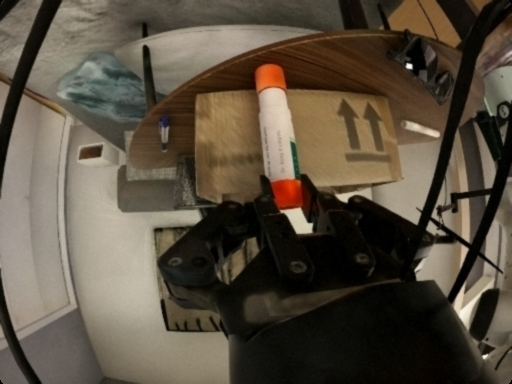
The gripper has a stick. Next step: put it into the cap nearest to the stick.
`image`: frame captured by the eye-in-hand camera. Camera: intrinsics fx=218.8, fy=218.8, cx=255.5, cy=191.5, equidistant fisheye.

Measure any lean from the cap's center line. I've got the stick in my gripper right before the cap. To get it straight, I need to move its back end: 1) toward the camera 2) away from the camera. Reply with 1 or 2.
2
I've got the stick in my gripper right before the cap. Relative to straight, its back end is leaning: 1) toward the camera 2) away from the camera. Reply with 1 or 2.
1
